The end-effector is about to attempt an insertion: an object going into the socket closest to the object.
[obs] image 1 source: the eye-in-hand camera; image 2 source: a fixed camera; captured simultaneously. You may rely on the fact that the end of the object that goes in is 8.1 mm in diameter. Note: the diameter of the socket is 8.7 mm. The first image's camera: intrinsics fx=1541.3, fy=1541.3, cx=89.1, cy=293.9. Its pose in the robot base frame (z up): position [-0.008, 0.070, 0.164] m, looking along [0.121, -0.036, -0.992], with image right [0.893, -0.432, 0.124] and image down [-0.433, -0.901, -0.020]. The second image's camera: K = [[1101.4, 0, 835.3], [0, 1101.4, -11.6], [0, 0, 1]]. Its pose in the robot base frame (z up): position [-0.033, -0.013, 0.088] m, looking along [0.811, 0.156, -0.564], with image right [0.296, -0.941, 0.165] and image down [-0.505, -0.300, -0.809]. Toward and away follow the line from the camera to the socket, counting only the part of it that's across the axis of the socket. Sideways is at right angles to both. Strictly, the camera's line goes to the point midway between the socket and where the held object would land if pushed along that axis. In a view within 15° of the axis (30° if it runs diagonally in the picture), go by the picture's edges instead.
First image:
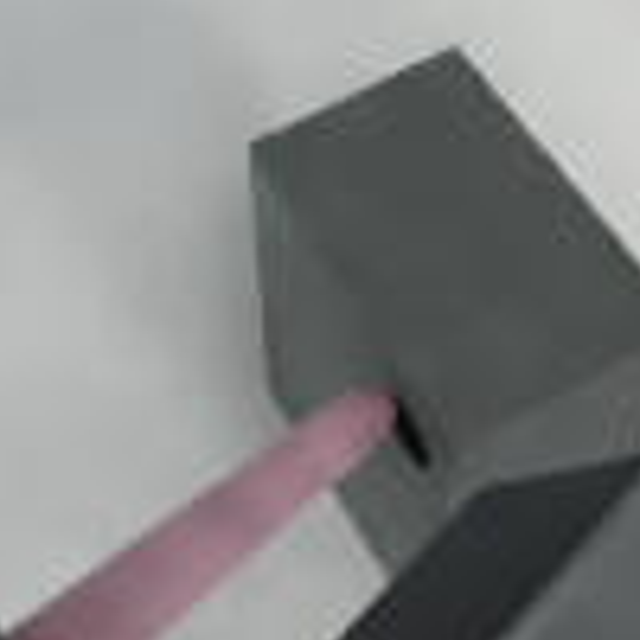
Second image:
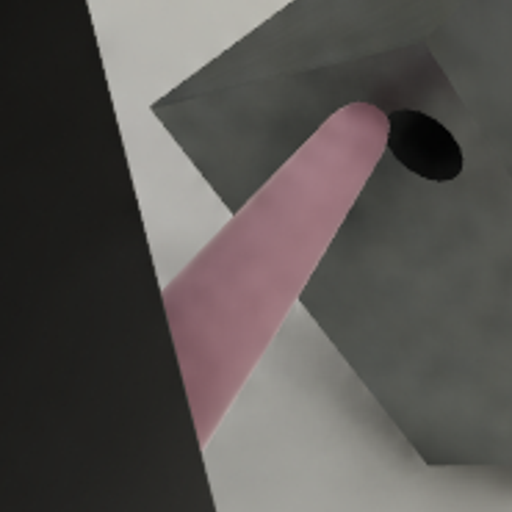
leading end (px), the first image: [386, 397]
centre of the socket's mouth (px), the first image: [406, 430]
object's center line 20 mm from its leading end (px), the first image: [234, 518]
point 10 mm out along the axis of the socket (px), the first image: [322, 473]
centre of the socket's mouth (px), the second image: [422, 145]
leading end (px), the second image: [371, 114]
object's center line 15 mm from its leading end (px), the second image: [287, 224]
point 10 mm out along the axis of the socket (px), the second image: [355, 215]
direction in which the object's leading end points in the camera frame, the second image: [0.11, -0.51, 0.85]
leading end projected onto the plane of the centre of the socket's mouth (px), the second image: [379, 107]
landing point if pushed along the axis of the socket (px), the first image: [396, 392]

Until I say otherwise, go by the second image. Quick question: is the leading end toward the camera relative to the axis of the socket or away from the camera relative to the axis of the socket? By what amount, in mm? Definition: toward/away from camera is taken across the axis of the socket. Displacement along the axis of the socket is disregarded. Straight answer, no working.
0 mm

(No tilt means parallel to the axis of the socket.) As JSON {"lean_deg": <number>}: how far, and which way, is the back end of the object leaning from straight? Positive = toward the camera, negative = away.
{"lean_deg": 8}

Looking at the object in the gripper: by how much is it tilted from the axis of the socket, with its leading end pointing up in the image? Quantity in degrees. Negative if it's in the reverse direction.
7

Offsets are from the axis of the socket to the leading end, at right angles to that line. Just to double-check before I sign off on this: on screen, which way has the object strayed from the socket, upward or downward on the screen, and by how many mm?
Upward, 5 mm

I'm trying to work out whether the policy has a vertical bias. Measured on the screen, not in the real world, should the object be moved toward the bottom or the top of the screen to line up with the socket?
Bottom

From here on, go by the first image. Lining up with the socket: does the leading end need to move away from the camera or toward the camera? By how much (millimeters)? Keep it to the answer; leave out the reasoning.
4 mm away

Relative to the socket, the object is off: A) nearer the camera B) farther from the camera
A
